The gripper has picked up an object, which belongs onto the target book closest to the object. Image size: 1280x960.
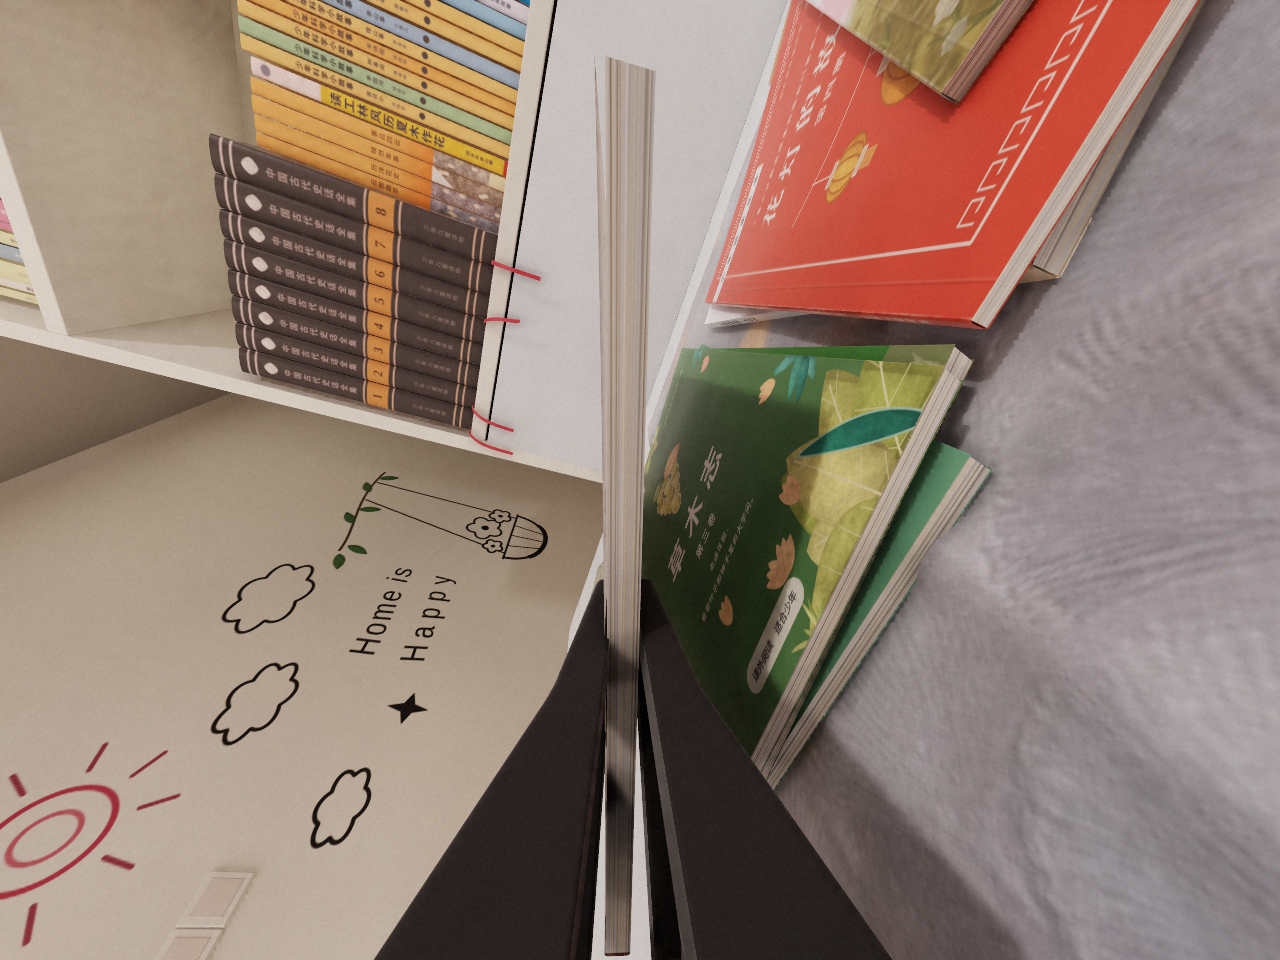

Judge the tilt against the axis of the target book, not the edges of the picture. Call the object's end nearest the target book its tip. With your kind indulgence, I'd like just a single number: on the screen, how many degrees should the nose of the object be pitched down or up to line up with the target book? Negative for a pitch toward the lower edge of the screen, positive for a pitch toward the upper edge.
-12.9°
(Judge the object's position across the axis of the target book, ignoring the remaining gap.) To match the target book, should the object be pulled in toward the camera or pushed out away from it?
Pushed out
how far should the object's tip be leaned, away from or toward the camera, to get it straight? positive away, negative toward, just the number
+9.4°
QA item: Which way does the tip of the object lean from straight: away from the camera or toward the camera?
The tip leans 9.4° toward the camera.
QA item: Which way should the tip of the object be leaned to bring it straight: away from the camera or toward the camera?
The tip should be leaned 9.4° away from the camera.
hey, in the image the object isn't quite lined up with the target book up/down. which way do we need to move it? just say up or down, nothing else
down
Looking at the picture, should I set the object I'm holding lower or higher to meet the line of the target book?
lower
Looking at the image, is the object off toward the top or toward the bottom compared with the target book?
It's off toward the top of the image.
